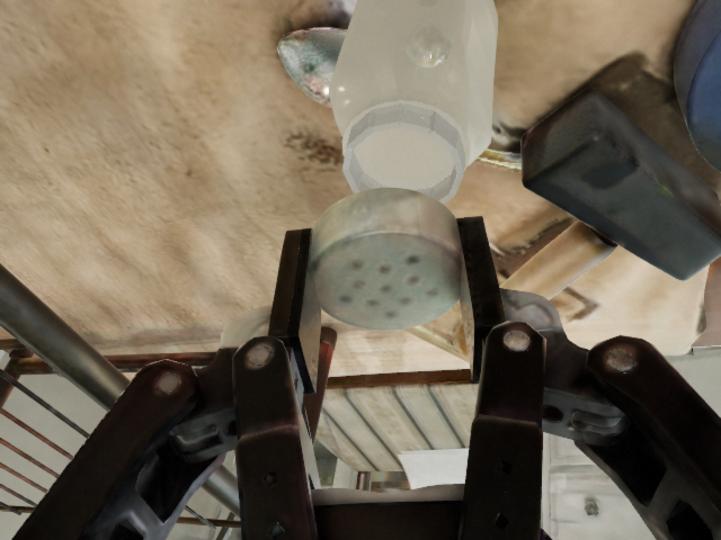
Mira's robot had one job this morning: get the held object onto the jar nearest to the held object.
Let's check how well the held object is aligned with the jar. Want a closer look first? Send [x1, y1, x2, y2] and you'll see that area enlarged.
[260, 40, 550, 330]
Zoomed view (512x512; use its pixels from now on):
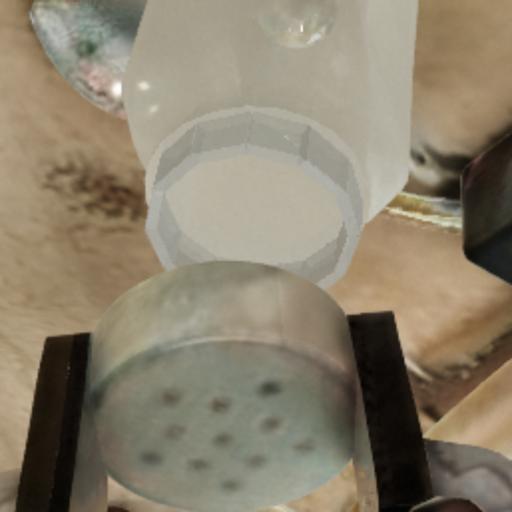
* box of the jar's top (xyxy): [144, 144, 360, 308]
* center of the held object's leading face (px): (221, 357)
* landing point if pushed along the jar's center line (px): (239, 251)
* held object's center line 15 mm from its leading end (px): (224, 431)
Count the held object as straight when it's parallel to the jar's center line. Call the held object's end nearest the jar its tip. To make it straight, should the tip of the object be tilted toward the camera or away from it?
The tip should be tilted 4° toward the camera.
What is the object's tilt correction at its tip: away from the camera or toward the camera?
The tip needs 4° toward the camera.
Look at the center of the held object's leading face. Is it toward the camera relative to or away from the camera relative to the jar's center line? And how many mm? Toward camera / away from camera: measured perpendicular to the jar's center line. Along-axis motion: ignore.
away, 4.5 mm
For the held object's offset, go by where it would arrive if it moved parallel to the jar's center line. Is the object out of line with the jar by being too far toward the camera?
No
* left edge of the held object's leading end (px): (87, 349)
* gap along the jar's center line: 24.0 mm
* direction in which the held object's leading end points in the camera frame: [0.00, -0.74, 0.68]
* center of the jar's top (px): (250, 232)
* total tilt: 10°
